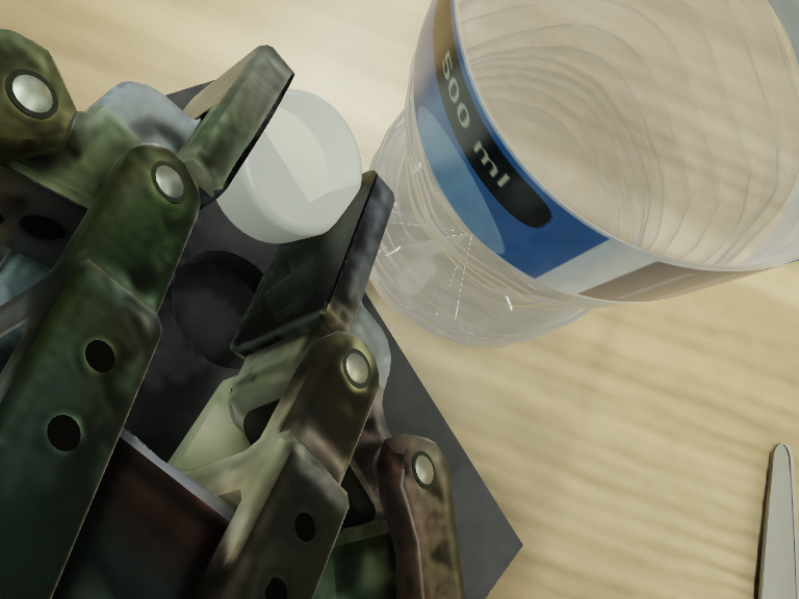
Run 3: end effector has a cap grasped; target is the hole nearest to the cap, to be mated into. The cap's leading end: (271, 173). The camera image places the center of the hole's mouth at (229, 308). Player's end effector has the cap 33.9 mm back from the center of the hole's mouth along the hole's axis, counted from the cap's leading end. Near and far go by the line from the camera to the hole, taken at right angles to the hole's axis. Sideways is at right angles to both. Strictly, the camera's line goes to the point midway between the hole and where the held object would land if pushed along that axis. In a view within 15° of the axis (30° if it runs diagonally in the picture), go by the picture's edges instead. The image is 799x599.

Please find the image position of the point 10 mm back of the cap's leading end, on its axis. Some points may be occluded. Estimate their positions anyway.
(303, 162)
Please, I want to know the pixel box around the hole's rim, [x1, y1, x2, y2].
[171, 250, 282, 368]
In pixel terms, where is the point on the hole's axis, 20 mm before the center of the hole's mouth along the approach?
(282, 274)
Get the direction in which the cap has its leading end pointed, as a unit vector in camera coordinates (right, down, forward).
[-0.65, 0.08, 0.76]
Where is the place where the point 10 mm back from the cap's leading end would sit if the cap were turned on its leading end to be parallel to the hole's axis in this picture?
(303, 147)
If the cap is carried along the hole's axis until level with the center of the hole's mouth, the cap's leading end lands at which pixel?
(182, 246)
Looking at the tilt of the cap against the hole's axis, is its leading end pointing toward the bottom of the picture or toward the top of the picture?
up
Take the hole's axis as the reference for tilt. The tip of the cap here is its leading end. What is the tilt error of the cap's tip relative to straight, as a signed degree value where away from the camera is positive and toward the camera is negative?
+11°
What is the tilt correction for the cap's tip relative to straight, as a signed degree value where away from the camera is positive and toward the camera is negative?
-11°
